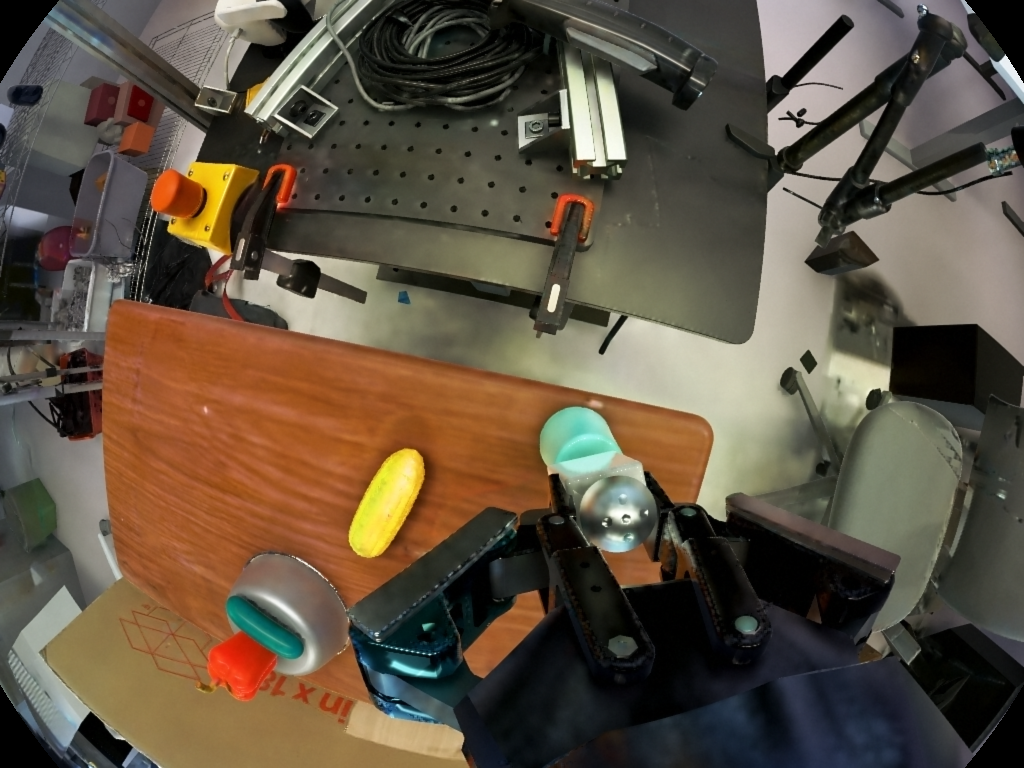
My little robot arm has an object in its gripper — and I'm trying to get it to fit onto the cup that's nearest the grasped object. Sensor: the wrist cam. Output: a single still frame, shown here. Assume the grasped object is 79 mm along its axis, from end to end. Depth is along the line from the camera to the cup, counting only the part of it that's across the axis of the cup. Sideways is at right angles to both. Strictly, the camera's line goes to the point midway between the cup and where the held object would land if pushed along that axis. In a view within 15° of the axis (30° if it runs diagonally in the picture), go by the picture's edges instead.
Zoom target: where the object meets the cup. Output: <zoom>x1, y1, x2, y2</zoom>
<zoom>390, 330, 710, 650</zoom>
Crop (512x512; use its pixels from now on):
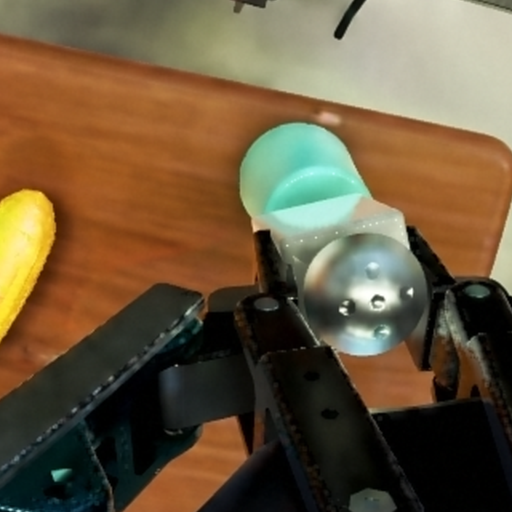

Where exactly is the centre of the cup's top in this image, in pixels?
(320, 223)

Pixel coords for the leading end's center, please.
(316, 258)

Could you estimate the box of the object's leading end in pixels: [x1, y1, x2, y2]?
[250, 191, 380, 324]

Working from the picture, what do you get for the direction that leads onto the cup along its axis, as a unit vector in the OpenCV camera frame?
[0.04, -0.07, 1.00]

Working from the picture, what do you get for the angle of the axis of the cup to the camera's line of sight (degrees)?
19°

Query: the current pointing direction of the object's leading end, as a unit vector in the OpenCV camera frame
[0.03, 0.15, 0.99]

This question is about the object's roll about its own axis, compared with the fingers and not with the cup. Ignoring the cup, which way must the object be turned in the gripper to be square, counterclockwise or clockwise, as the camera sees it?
It must be turned clockwise in the gripper.

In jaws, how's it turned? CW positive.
-11°

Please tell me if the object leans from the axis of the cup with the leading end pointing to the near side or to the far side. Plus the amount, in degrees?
far side, 12°

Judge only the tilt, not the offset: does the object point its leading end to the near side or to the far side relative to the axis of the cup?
far side

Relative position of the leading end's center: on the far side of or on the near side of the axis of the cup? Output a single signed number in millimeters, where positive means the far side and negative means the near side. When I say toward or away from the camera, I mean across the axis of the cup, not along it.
4.5

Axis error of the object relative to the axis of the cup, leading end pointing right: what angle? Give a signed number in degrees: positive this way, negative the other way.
-6

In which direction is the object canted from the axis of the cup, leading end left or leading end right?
left
